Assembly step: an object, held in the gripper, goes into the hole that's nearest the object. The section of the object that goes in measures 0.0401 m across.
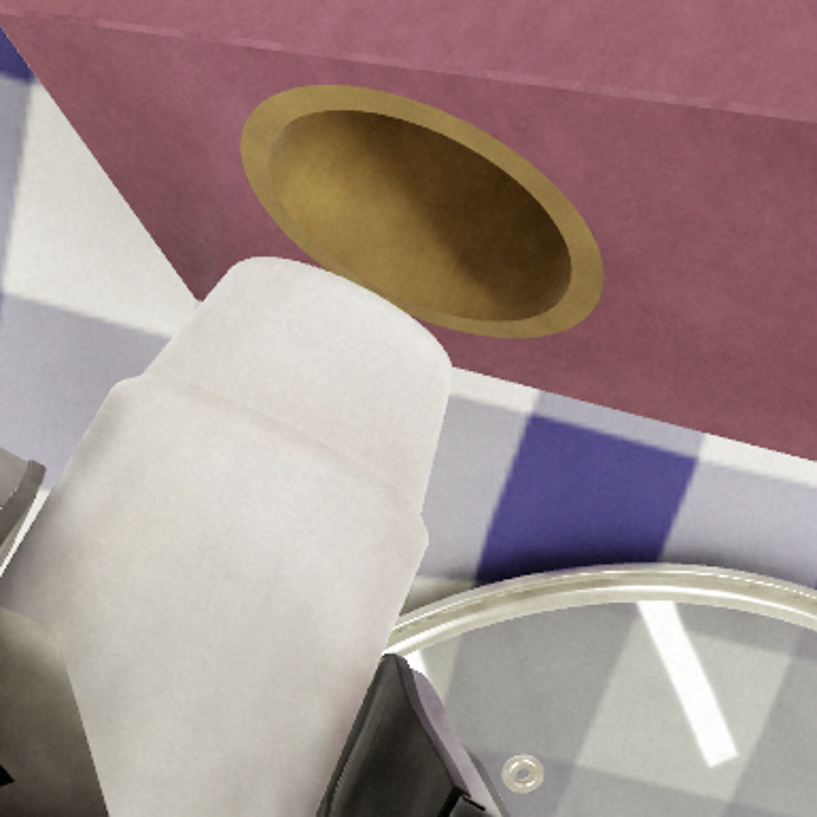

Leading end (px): (347, 312)
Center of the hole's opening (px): (415, 225)
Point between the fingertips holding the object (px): (176, 628)
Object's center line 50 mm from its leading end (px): (147, 712)
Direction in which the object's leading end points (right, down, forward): [0.43, -0.87, 0.24]
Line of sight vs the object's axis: 74°
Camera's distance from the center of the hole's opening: 14.4 cm
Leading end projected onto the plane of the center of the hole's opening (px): (404, 204)

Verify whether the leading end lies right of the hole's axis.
No

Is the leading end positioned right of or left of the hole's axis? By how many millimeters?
Left, 2.4 mm

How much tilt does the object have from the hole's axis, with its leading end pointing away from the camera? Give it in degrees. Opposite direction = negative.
-8

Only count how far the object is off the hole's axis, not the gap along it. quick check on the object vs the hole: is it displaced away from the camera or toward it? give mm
toward the camera, 3.3 mm

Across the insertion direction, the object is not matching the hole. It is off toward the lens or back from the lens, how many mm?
Toward the lens, 3.3 mm.
